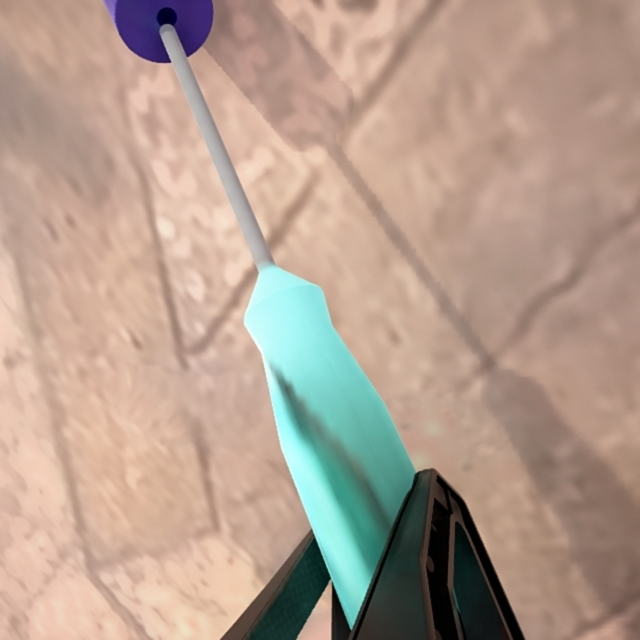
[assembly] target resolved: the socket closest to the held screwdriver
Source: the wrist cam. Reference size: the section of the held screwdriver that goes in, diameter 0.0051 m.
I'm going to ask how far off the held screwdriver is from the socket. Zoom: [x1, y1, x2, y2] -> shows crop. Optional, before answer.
[110, 0, 220, 110]
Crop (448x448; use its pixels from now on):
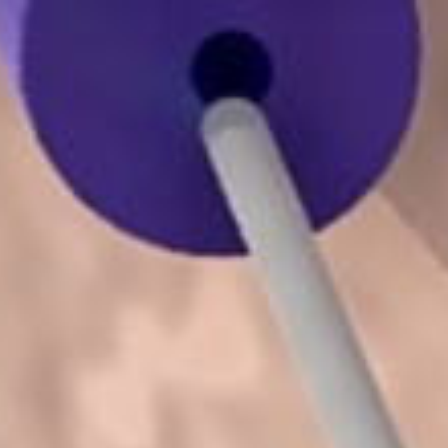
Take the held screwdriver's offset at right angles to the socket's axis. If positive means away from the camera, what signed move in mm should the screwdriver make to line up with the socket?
-2 mm
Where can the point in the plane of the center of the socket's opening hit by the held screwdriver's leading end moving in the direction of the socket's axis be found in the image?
(220, 103)
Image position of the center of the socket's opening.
(231, 72)
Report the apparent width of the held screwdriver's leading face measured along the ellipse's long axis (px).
63
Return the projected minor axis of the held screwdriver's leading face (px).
57
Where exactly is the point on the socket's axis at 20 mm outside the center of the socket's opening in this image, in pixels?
(317, 225)
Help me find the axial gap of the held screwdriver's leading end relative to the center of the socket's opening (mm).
3
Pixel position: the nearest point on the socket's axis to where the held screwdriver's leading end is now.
(245, 96)
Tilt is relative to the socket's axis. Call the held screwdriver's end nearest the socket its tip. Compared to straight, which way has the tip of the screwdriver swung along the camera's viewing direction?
Toward the camera
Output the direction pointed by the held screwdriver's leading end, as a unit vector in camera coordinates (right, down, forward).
[-0.39, -0.87, 0.30]
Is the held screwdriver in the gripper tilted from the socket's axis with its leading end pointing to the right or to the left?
right
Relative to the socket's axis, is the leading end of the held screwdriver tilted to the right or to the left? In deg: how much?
5 deg right
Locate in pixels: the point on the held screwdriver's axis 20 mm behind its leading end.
(307, 302)
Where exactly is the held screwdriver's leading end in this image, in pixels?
(233, 127)
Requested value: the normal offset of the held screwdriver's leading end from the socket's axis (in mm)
3
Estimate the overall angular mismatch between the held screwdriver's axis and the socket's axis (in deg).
6
